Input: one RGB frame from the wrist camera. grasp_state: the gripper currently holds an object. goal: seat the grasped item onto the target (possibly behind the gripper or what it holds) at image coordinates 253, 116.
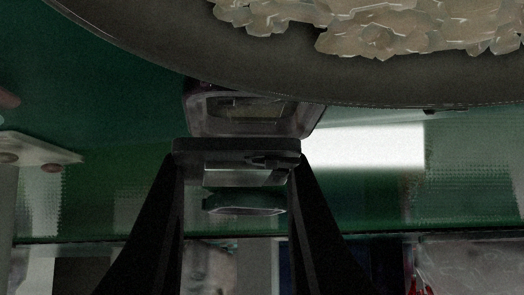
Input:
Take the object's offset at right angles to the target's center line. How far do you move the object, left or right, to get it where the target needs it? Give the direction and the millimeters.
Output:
4.5 mm right
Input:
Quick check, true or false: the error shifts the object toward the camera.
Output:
True
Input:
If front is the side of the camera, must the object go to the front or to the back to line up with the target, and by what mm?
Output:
To the back, 1.6 mm.
